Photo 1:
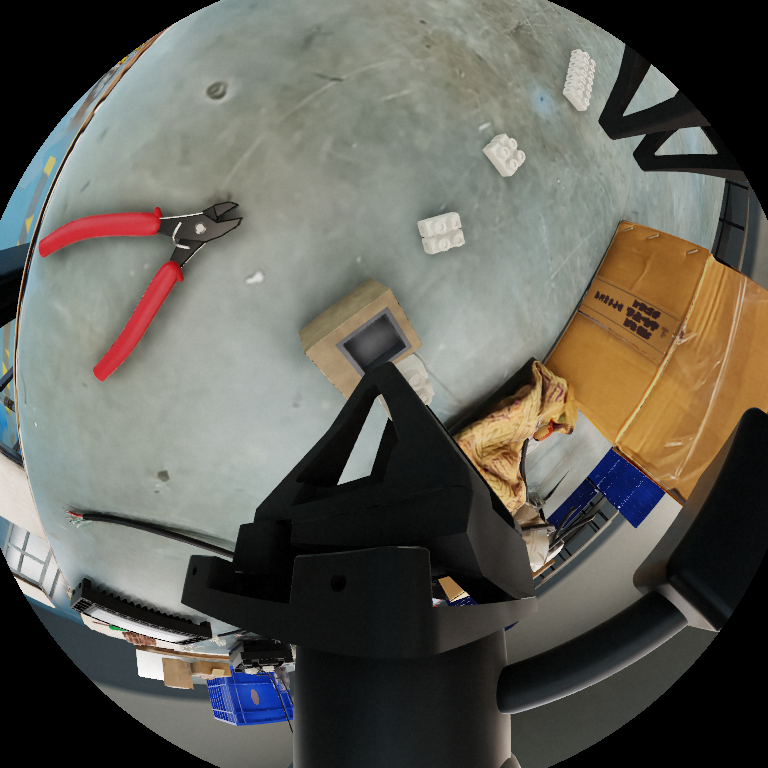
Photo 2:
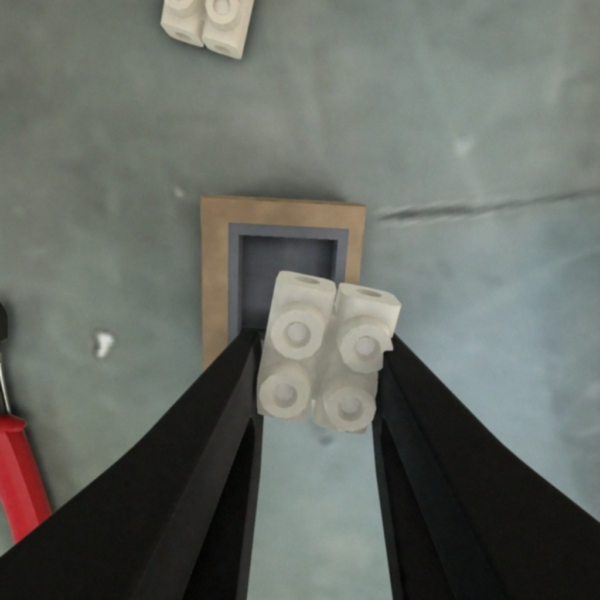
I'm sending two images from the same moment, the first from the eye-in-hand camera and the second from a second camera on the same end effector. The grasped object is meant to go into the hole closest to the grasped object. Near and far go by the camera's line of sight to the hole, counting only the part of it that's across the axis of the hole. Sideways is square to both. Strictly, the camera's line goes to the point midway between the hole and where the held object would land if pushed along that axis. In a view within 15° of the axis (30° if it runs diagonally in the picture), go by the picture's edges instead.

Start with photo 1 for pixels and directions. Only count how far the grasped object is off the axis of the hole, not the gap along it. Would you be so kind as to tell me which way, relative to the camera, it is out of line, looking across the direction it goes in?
Away from the camera
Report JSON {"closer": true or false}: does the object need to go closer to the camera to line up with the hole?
{"closer": true}
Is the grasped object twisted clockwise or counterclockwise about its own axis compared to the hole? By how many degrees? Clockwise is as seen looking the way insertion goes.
Clockwise, 8°
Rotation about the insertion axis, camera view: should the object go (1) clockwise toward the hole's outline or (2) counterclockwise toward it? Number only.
2
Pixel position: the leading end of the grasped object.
(397, 382)
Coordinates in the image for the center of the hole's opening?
(375, 345)
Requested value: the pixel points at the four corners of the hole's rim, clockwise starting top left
(342, 345), (385, 313), (406, 346), (367, 375)
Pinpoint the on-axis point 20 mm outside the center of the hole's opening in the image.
(390, 362)
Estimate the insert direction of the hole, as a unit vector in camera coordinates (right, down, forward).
[-0.36, -0.50, 0.79]
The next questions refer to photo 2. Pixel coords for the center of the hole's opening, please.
(286, 290)
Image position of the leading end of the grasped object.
(322, 340)
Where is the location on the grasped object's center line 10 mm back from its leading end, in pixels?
(323, 361)
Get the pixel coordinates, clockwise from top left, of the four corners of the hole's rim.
(238, 234), (338, 239), (329, 342), (237, 338)
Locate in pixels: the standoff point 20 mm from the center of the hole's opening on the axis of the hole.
(284, 314)
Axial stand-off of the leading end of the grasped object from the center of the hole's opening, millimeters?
26.2 mm
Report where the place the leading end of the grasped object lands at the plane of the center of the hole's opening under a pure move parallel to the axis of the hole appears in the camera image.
(314, 302)
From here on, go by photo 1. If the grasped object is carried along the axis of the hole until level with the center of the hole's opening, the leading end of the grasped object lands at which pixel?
(378, 358)
